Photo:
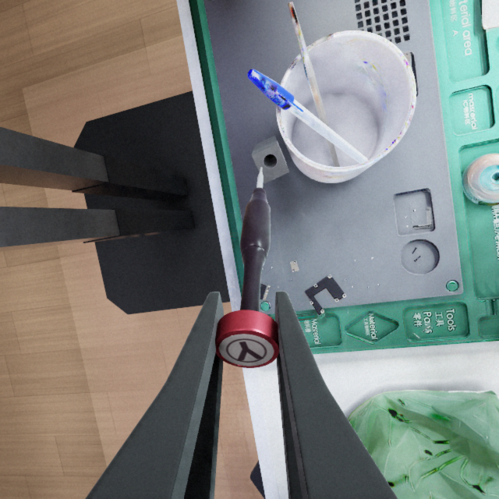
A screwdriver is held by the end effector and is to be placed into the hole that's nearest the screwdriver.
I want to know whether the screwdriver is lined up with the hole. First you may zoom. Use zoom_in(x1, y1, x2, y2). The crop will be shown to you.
zoom_in(200, 130, 300, 230)
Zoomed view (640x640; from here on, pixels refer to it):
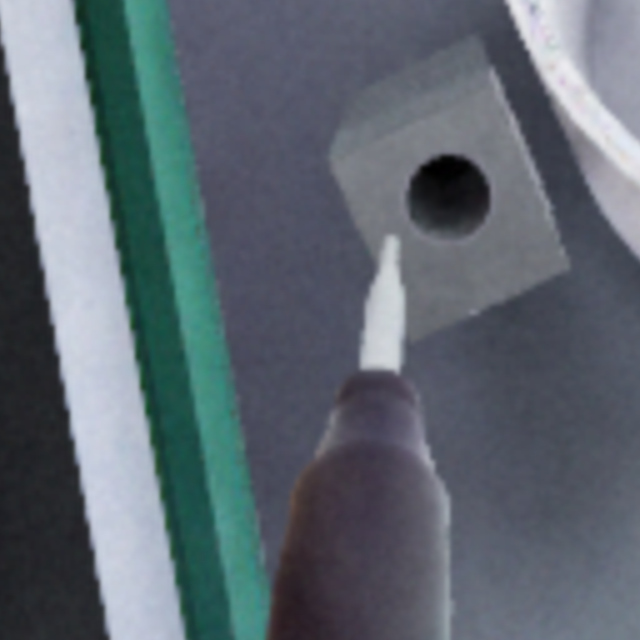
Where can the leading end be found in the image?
(391, 237)
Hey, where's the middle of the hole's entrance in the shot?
(448, 198)
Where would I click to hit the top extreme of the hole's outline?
(449, 154)
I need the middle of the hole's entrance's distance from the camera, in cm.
20.0 cm
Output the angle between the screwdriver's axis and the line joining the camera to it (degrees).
23 degrees
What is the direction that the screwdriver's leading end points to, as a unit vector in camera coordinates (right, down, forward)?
[0.06, -0.61, 0.79]
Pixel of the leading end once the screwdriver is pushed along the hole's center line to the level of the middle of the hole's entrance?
(392, 224)
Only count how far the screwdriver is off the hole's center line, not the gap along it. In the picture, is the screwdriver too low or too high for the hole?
It's too low in the picture.
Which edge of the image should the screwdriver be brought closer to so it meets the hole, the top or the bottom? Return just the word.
top
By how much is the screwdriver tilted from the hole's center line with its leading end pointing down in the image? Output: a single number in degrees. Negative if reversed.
-13
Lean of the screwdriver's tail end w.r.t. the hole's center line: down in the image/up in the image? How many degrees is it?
Down, 13 degrees
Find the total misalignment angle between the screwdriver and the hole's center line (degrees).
13 degrees
